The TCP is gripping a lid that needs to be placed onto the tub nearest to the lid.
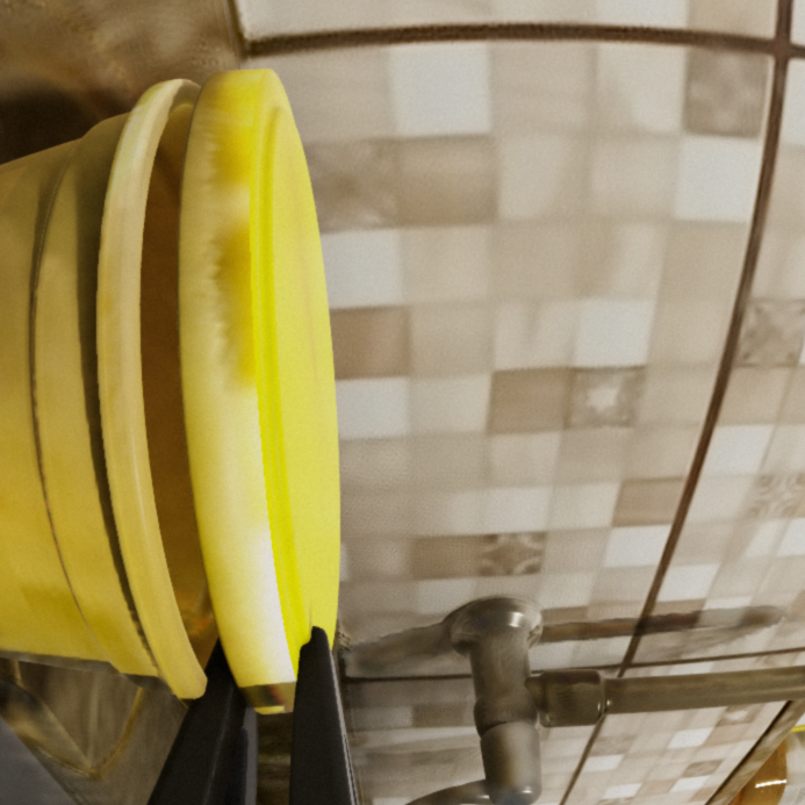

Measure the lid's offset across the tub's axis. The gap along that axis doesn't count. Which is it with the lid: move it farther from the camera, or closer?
Move it closer to the camera, 5 mm.
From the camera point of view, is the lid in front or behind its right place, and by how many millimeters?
Behind, 5 mm
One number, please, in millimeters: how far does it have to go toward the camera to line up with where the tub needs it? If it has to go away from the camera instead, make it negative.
+5 mm
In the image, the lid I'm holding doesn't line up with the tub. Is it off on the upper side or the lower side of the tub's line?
upper
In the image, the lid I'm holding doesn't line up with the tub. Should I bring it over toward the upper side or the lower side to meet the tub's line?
lower
